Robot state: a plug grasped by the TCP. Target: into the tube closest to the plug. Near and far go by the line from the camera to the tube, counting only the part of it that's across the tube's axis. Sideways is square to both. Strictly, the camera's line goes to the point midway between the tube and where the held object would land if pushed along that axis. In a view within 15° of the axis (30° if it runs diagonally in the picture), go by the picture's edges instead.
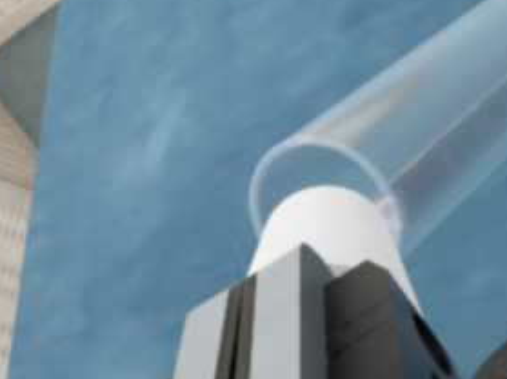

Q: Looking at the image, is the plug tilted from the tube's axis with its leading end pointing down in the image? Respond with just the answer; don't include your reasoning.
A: no

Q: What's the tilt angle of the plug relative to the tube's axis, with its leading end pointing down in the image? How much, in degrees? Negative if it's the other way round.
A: -20

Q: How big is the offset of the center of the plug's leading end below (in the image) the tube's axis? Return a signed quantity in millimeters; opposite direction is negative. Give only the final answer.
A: 2.6

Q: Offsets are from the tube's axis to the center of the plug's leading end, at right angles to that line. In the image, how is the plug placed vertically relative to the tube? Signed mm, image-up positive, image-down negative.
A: -2.6 mm

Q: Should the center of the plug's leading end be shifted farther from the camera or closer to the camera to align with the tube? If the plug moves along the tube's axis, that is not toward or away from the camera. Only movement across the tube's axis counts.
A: farther

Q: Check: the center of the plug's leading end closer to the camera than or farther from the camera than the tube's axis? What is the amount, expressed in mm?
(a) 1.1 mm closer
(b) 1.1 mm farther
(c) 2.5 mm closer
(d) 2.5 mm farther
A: c

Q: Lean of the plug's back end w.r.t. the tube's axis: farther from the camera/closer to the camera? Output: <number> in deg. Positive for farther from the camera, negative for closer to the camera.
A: -20

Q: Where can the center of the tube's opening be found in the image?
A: (322, 217)

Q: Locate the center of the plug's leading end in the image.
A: (326, 242)

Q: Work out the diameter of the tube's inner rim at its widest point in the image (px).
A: 152

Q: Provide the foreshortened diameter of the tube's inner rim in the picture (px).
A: 121

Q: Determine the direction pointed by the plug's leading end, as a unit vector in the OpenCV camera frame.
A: [-0.01, -0.34, 0.94]

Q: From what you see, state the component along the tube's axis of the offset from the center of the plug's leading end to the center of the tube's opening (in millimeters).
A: 5.8

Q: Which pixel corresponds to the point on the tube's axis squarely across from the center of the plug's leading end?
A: (299, 235)

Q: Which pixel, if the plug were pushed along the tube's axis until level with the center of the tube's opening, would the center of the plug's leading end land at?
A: (348, 223)

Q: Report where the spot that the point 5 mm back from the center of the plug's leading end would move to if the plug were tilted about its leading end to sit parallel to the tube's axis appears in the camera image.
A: (306, 258)

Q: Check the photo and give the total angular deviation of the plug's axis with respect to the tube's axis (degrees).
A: 28
